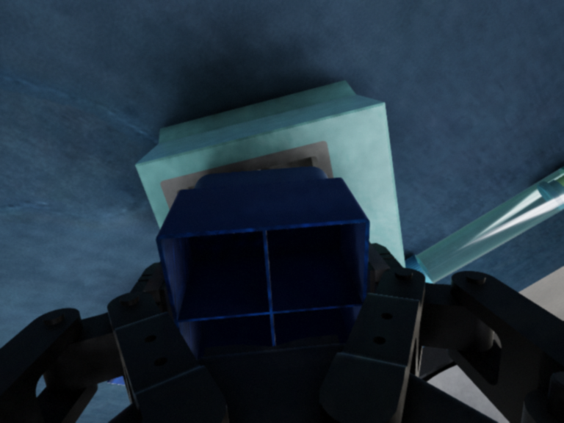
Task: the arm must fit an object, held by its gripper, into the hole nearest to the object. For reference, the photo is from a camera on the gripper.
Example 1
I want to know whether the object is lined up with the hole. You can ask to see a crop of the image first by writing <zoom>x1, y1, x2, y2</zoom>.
<zoom>70, 113, 380, 423</zoom>
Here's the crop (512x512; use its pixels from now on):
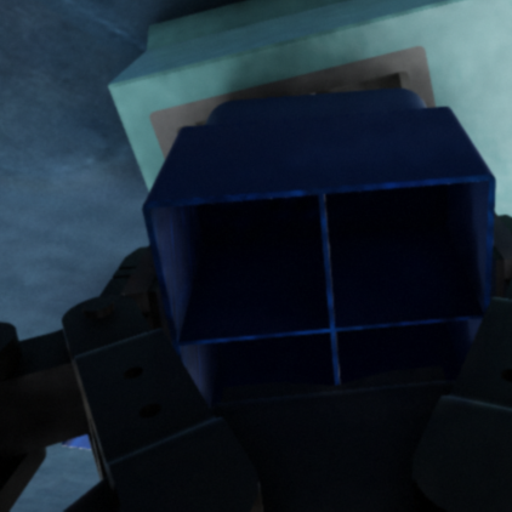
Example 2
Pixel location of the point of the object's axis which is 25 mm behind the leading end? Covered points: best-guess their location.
(326, 239)
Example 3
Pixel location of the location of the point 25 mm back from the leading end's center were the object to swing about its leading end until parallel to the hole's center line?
(327, 234)
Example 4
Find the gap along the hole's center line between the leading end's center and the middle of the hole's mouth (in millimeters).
4
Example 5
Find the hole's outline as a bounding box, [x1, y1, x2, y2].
[175, 69, 447, 321]
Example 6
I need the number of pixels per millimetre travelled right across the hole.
3.4
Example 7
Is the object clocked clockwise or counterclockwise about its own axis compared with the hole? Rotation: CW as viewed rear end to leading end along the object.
clockwise
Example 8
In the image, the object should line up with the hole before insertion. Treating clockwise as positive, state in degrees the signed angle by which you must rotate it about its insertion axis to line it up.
-9.6°
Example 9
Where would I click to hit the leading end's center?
(323, 193)
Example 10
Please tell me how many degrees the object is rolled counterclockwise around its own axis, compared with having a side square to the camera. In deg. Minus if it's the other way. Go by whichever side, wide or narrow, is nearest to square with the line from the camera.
0.9
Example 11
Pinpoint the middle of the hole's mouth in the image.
(320, 203)
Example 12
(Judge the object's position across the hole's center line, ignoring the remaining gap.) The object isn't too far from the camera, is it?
No, it isn't.
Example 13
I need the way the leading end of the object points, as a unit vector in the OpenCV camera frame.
[-0.07, -0.41, 0.91]
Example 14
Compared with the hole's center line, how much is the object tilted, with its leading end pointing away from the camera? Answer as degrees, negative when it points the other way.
-3.3
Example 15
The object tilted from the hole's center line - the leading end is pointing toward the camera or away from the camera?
toward
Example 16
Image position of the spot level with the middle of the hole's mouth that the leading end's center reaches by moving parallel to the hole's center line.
(322, 187)
